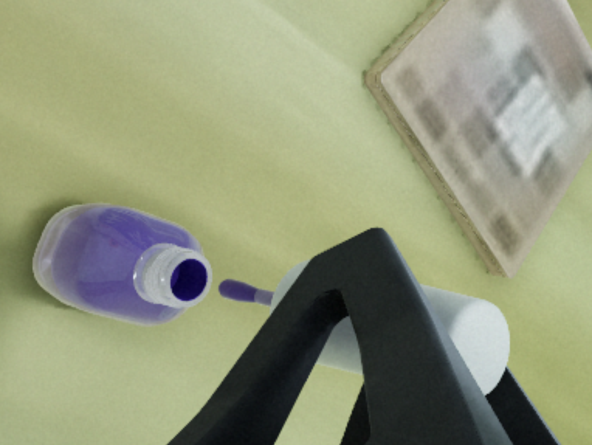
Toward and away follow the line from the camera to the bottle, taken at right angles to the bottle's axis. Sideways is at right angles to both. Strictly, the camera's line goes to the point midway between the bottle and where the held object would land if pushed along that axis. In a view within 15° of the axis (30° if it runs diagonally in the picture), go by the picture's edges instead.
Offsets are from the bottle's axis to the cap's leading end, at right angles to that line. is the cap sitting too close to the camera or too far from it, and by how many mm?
too close to the camera, 6.4 mm
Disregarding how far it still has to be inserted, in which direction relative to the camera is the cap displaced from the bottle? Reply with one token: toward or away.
toward
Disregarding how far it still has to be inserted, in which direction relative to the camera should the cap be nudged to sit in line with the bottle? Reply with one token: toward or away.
away
